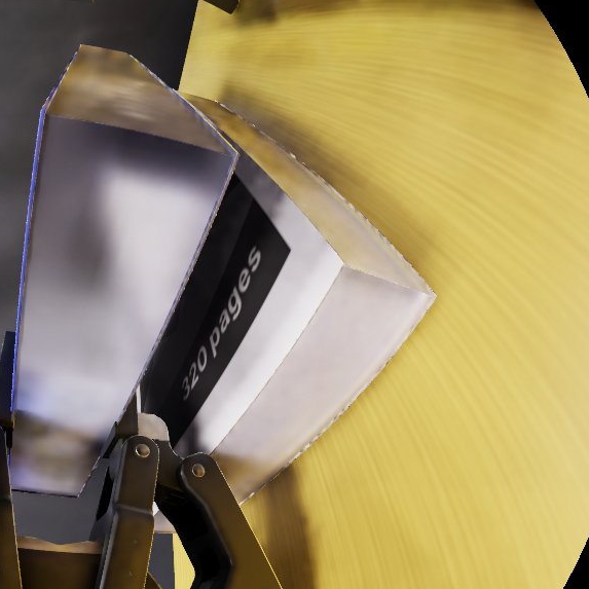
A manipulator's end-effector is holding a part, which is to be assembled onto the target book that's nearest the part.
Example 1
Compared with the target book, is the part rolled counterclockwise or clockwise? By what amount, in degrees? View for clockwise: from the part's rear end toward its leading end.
Clockwise, 2.1 degrees
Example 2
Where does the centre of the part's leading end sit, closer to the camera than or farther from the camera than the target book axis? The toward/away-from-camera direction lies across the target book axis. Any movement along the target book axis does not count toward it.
Closer
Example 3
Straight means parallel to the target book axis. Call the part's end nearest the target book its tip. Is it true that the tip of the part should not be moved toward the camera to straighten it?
No
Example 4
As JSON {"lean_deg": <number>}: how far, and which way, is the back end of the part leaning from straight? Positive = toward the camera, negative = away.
{"lean_deg": 3.3}
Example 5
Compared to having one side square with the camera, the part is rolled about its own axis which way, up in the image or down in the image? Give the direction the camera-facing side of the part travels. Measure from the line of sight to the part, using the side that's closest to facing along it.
Down
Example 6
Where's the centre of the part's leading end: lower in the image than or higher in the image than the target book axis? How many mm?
Higher, 15.4 mm
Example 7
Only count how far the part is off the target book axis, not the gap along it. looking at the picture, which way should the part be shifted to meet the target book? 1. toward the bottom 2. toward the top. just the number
1
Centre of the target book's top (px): [168, 256]
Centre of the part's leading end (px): [111, 217]
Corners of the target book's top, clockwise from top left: [172, 87], [345, 262], [136, 532], [129, 256]
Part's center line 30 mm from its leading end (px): [57, 208]
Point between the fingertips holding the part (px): [66, 352]
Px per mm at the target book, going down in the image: 1.7
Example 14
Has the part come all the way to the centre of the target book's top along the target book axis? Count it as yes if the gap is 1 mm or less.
No
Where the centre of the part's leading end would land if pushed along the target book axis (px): [177, 231]
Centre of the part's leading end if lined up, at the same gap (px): [105, 244]
